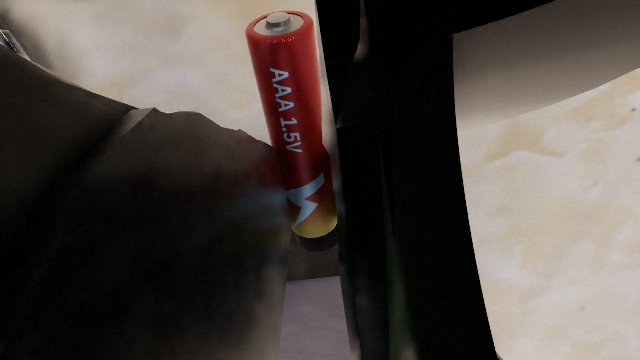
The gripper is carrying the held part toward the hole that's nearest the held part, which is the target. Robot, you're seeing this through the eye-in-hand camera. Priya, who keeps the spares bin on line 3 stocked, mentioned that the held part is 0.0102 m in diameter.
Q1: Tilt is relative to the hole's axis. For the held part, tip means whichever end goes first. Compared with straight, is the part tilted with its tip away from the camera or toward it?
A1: It's tilted with its tip toward the camera.
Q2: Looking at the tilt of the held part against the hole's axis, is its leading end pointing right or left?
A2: left
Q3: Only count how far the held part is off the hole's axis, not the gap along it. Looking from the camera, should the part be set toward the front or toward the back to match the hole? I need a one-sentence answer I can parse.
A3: It should be set toward the back.
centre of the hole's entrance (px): (320, 229)
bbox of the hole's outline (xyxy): [295, 209, 345, 251]
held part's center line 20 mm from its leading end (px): (301, 147)
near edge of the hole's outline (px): (328, 249)
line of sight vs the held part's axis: 41.9 degrees
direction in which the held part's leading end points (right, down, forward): [0.11, 0.72, 0.68]
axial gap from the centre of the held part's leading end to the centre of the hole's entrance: 5.7 mm
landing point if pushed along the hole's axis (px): (320, 236)
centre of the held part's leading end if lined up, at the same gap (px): (314, 214)
